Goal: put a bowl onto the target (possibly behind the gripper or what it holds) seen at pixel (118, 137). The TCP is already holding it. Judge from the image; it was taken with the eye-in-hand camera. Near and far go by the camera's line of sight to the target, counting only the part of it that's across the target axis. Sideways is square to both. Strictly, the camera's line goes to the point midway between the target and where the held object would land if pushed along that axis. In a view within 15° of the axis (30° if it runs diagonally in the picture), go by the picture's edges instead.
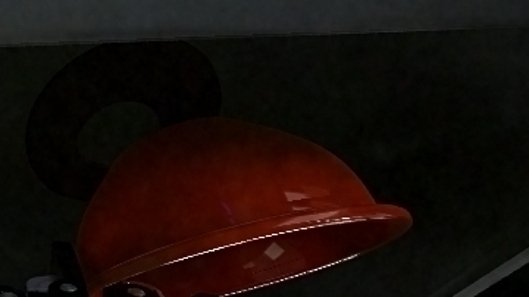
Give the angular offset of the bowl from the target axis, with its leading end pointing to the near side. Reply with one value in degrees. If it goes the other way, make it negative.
18

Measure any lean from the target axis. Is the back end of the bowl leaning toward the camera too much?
No

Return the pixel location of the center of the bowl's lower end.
[172, 154]

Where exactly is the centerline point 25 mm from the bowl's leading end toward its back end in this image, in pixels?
[193, 209]

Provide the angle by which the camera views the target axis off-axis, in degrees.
43°

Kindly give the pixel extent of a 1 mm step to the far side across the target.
1.6

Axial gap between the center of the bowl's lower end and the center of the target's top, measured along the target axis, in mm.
20.2 mm

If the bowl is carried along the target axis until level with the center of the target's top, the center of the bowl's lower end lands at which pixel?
[156, 124]
